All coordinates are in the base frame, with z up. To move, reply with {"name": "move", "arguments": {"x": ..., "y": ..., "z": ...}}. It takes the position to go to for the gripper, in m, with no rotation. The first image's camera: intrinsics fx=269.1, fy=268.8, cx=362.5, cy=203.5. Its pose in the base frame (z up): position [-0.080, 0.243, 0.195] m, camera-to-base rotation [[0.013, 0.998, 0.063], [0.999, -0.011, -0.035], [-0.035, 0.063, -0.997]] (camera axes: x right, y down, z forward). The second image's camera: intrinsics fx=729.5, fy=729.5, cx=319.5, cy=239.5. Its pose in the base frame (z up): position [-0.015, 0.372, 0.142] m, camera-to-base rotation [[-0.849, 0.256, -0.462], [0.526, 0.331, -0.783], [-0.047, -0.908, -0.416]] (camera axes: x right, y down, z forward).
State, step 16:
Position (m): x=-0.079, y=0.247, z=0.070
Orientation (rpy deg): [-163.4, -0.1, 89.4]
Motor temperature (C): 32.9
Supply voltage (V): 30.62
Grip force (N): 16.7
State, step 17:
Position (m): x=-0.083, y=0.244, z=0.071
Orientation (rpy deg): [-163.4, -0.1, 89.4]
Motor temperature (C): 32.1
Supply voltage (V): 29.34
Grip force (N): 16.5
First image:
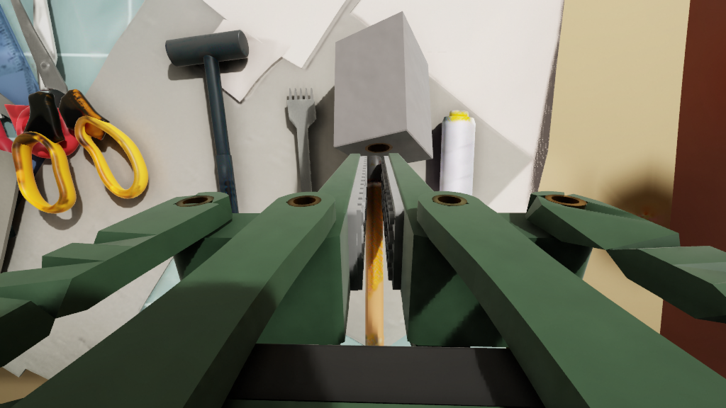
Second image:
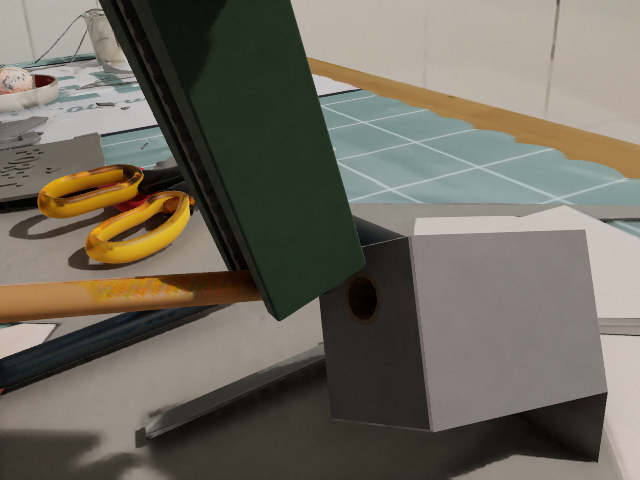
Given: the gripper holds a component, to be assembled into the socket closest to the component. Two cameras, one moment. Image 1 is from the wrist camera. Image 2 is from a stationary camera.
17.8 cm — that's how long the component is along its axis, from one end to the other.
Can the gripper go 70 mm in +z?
{"name": "move", "arguments": {"x": -0.083, "y": 0.244, "z": 0.141}}
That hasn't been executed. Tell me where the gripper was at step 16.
x=-0.079, y=0.247, z=0.070
